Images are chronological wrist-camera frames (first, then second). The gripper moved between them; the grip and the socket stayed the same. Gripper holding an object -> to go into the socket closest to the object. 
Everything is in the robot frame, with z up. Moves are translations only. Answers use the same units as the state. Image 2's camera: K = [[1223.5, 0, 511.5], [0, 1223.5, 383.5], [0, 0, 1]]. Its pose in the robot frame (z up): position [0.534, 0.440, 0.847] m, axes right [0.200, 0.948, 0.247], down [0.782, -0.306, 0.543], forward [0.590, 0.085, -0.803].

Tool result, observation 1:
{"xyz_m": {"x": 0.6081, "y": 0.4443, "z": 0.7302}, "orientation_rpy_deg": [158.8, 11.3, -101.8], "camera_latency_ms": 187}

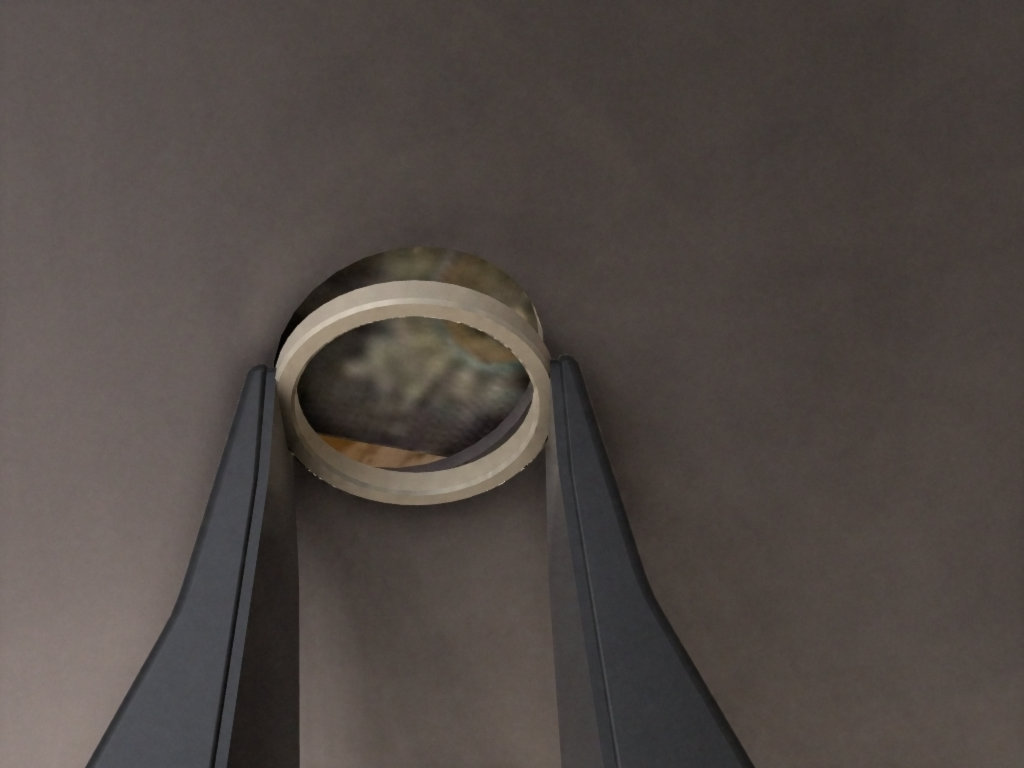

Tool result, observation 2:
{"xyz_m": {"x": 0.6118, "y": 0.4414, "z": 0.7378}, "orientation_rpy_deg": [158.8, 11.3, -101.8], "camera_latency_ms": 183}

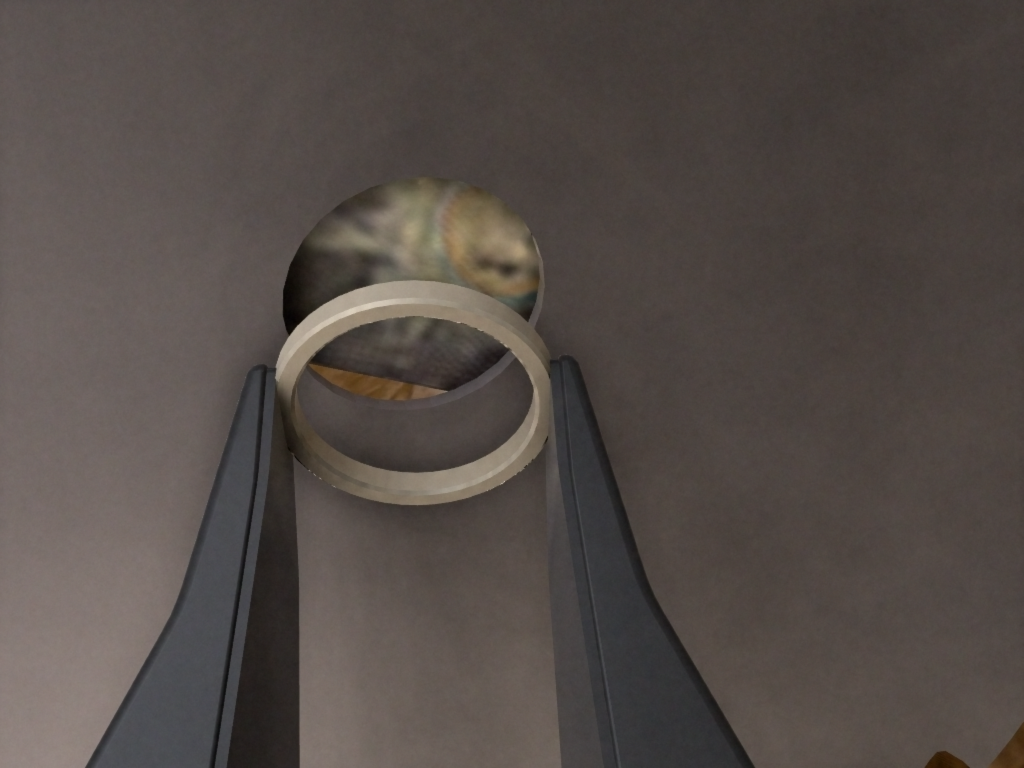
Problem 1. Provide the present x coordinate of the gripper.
0.6118

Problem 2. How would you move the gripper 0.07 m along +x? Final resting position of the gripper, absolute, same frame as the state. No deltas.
{"x": 0.6818, "y": 0.4414, "z": 0.7378}

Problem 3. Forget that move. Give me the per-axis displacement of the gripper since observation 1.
{"x": 0.0037, "y": -0.0029, "z": 0.0076}
